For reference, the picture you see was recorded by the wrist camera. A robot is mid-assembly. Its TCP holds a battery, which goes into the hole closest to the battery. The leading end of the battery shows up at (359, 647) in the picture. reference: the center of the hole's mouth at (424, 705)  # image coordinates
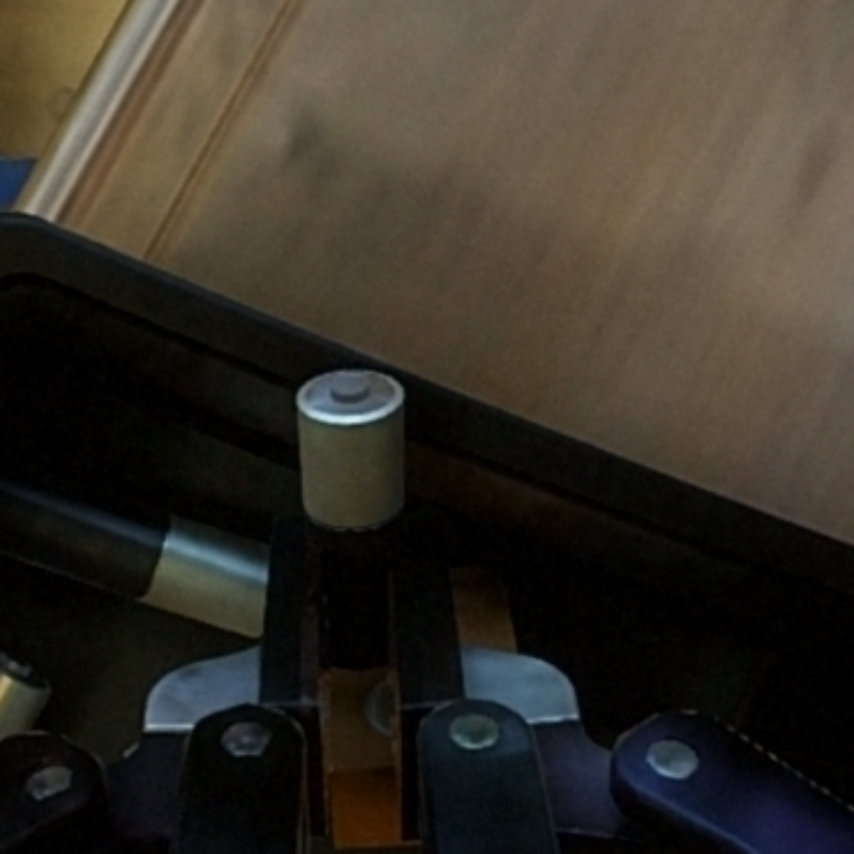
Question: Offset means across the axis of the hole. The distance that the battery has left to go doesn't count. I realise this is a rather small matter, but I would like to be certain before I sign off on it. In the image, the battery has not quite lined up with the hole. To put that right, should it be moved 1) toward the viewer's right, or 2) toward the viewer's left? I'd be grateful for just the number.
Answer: 1
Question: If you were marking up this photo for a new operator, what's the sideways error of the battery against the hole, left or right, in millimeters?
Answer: Left, 8.4 mm
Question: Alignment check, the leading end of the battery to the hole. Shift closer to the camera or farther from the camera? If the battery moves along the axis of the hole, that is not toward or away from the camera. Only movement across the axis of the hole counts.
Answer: closer
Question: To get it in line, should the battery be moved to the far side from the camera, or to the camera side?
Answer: To the camera side, 2.3 mm.
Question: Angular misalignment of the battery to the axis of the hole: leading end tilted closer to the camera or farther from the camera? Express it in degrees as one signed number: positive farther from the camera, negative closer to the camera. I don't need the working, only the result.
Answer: -1
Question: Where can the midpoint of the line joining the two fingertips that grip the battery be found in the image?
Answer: (357, 575)
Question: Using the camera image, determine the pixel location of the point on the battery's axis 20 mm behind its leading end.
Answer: (355, 539)
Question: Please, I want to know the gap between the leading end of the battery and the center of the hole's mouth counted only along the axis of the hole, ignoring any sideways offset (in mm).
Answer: 9.9
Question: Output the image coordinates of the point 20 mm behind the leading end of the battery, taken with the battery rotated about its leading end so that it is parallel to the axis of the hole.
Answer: (355, 540)
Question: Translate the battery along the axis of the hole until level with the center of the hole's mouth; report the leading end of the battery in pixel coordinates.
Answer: (361, 693)
